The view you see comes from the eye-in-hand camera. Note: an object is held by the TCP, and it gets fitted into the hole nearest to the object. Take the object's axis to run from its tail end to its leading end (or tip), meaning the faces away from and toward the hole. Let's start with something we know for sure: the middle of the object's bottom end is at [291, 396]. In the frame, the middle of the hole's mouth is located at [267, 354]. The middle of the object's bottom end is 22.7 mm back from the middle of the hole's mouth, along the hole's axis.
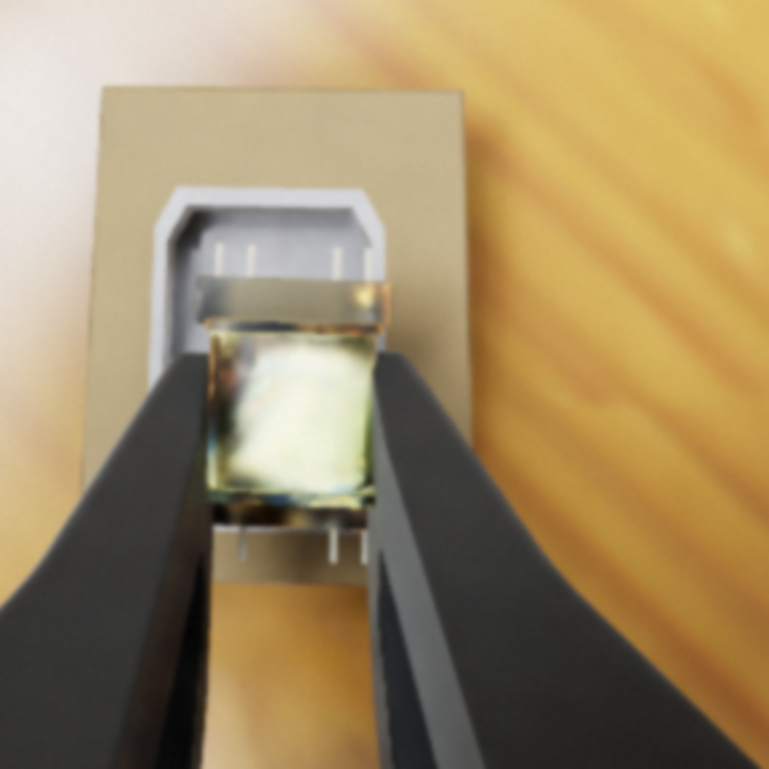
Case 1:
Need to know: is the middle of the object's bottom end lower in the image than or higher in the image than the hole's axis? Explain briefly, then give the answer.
Leading end at [291, 396], hole at [267, 354]
Gap along the axis ≈ 22.7 mm
Pushed straight in, it lands at [292, 382]
Its miss has a component of 28.8 px toward the bottom of the picture
Scale that way ≈ 10.0 px/mm
Offset = 28.8 / 10.0 = 2.9 mm
So: lower
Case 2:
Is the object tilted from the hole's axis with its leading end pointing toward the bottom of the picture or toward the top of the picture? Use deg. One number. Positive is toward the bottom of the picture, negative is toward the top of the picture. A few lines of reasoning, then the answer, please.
Leading end at [291, 396]
10 mm back along its center line: [291, 407]
If it were straight, that would be at [290, 404]
The difference has a component of 2.6 px toward the bottom of the picture
At about 13.27 px/mm, that's 2.6 / 13.27 = 0.2 mm
Its tail end leans asin(0.2 / 10) = 1° that way, so its leading end points toward the top of the picture
So: -1
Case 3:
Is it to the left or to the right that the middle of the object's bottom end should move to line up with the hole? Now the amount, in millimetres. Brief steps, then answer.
Leading end at [291, 396], hole at [267, 354]
Gap along the axis ≈ 22.7 mm
Pushed straight in, it lands at [292, 382]
Its miss has a component of 25.2 px to the right
Scale that way ≈ 9.52 px/mm
Offset = 25.2 / 9.52 = 2.6 mm
So: 2.6 mm left
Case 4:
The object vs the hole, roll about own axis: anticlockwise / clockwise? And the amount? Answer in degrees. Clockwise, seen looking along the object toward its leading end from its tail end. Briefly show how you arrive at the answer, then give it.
Across its leading end, its midline runs from [194, 393] to [388, 399]
Matched to the hole, that would run from [194, 395] to [388, 398]
So it's rolled about 1° clockwise
So: 1° clockwise
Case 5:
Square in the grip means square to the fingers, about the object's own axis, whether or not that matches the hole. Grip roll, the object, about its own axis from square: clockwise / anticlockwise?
clockwise
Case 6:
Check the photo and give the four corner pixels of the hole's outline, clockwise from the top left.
[168, 204], [371, 207], [373, 513], [156, 509]
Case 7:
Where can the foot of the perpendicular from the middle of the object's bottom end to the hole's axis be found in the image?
[261, 362]
